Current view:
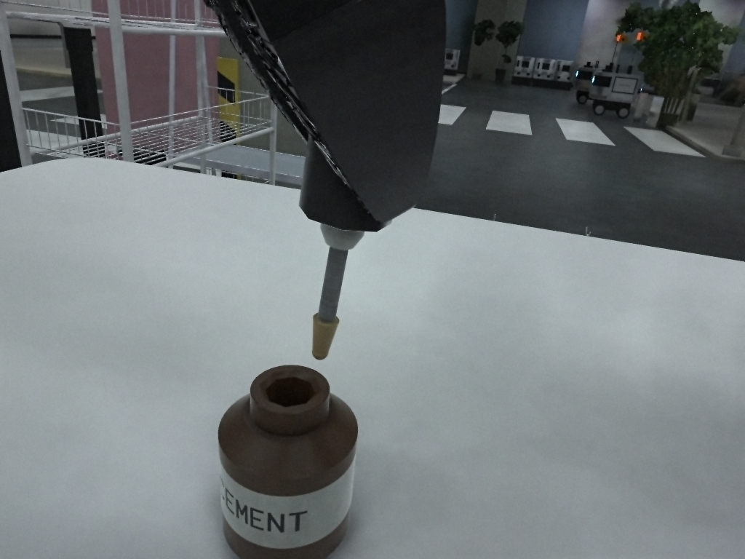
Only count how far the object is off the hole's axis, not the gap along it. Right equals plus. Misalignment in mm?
7.7 mm

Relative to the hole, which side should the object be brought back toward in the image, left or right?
Left

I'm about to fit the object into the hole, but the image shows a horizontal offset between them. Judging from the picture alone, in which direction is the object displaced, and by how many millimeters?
Right, 7.7 mm.

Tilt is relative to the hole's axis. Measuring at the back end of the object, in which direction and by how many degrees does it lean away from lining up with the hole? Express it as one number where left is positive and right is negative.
-6°

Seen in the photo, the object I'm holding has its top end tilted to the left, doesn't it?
No

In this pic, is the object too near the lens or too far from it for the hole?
Too far
